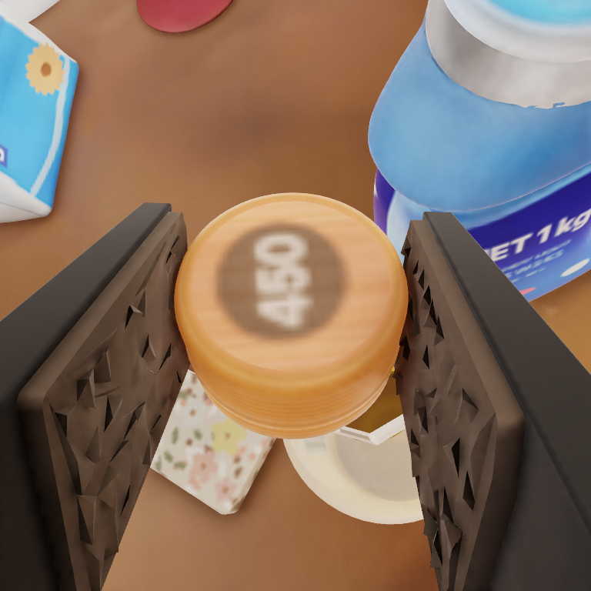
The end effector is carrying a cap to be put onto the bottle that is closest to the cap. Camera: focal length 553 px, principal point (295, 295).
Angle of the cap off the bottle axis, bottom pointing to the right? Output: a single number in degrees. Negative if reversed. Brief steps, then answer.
Bottom at (293, 340)
10 mm back along its center line: (292, 310)
If it were straight, that would be at (277, 323)
The difference has a component of 13.5 px to the right
At about 6.82 px/mm, that's 13.5 / 6.82 = 2.0 mm
Its back end leans asin(2.0 / 10) = 12° that way, so its bottom points to the left
Answer: -12

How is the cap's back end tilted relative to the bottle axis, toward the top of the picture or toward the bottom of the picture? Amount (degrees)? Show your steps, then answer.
Bottom at (293, 340)
10 mm back along its center line: (292, 310)
If it were straight, that would be at (277, 323)
The difference has a component of 12.6 px toward the top of the picture
At about 6.72 px/mm, that's 12.6 / 6.72 = 1.9 mm
Its back end leans asin(1.9 / 10) = 11° that way, so its bottom points toward the bottom of the picture
Answer: up, 11°
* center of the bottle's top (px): (361, 378)
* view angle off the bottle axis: 12°
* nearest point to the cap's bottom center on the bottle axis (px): (334, 335)
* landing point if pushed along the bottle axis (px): (332, 380)
